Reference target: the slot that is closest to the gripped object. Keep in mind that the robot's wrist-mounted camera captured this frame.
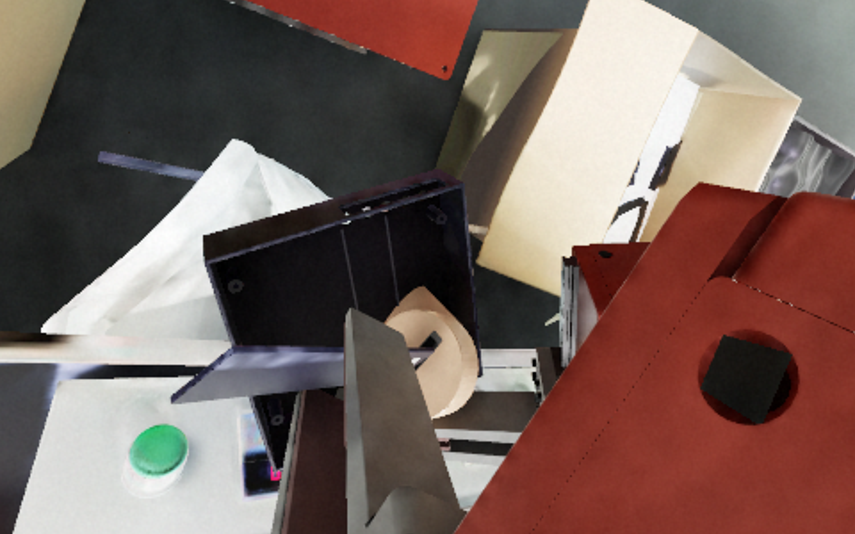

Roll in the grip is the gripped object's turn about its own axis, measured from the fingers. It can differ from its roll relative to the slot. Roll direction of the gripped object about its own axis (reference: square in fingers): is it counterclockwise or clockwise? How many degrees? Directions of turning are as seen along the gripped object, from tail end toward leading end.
clockwise, 20°

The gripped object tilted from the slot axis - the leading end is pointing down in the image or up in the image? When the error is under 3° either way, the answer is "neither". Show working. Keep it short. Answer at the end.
Leading end at (414, 364)
50 mm back along its center line: (343, 368)
If it were straight, that would be at (343, 365)
The difference has a component of 2.2 px down in the image
At about 3.29 px/mm, that's 2.2 / 3.29 = 0.7 mm
Its tail end leans asin(0.7 / 50) = 1° that way, so its leading end points up in the image
Answer: neither

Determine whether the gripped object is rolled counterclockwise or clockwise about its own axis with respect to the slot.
clockwise
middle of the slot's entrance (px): (414, 362)
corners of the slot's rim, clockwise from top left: (430, 335), (438, 344), (398, 389), (391, 380)
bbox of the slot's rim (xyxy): [391, 335, 438, 389]
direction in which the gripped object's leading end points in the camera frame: [0.51, 0.30, 0.80]
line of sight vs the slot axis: 28°
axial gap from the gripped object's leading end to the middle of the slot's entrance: 0.2 mm
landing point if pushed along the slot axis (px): (414, 364)
